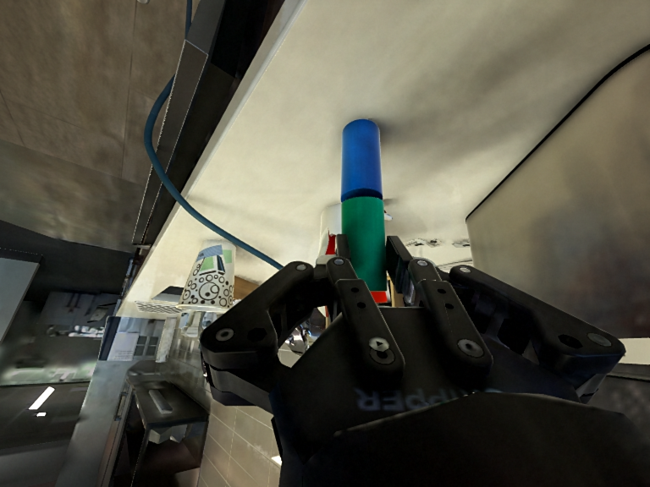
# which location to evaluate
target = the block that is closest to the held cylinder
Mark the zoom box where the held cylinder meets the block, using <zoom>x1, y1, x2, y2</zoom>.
<zoom>300, 160, 440, 300</zoom>
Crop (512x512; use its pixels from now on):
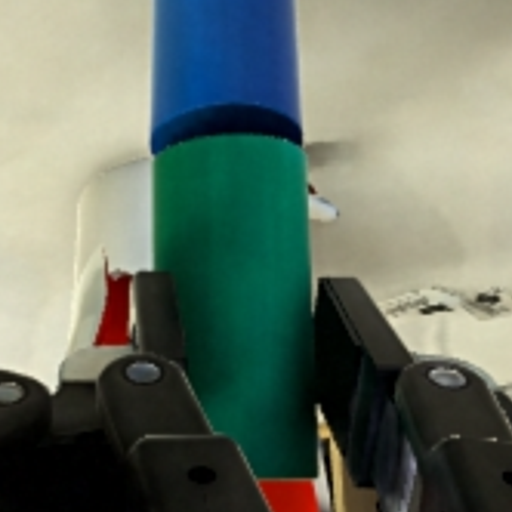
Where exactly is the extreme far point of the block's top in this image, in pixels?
(226, 184)
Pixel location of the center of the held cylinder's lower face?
(228, 160)
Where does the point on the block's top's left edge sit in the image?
(148, 149)
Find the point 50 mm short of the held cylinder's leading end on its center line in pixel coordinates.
(234, 420)
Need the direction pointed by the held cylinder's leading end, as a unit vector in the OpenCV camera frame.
[0.00, -0.98, 0.18]
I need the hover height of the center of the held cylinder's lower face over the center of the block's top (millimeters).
2.8 mm
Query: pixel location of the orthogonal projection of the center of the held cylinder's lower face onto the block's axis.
(225, 159)
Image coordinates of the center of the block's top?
(225, 146)
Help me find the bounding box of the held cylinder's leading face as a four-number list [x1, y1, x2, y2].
[151, 132, 306, 184]
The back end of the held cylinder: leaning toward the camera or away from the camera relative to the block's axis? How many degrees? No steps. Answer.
Away, 10.8 deg
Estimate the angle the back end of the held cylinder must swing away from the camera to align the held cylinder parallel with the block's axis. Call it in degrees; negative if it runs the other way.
-10.8
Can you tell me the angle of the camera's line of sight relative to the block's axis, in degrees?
59.0 deg
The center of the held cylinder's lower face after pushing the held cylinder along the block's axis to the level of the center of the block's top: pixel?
(227, 147)
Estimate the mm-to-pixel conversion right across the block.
5.2
